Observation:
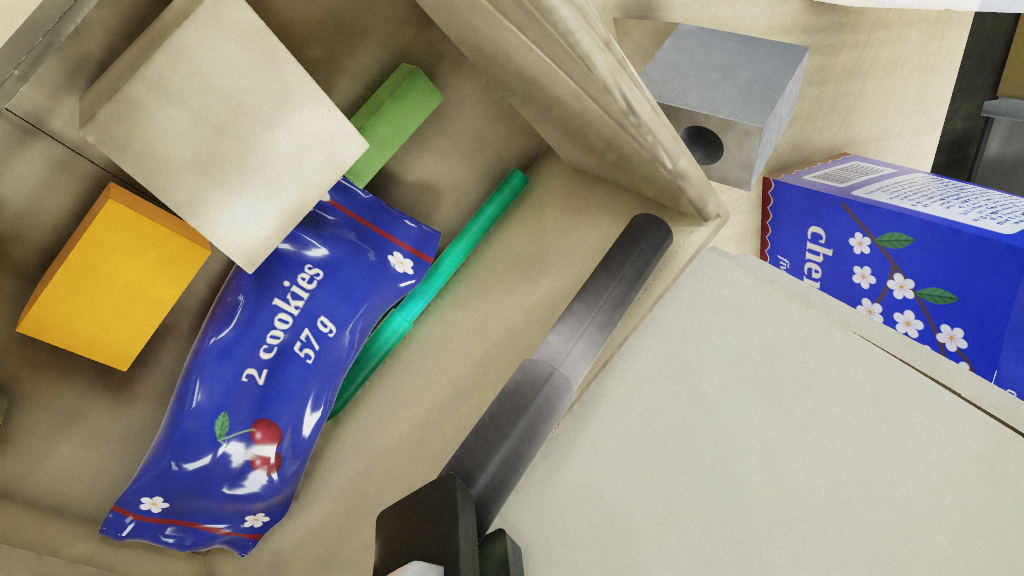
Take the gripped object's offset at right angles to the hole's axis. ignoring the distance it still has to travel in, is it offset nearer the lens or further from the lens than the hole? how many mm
further from the lens, 3.5 mm

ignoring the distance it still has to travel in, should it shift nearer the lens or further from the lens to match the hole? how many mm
nearer the lens, 3.5 mm

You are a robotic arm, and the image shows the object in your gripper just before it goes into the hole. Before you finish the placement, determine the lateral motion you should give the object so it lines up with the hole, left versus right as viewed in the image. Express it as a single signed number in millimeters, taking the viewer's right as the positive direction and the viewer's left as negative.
-1.8 mm

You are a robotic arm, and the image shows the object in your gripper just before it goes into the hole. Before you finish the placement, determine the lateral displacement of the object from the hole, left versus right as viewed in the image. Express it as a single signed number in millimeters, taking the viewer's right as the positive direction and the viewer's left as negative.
+1.8 mm

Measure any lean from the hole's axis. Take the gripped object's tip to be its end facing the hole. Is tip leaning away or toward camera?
away

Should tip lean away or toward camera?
toward

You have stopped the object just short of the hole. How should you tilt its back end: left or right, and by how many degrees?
Right, 2°
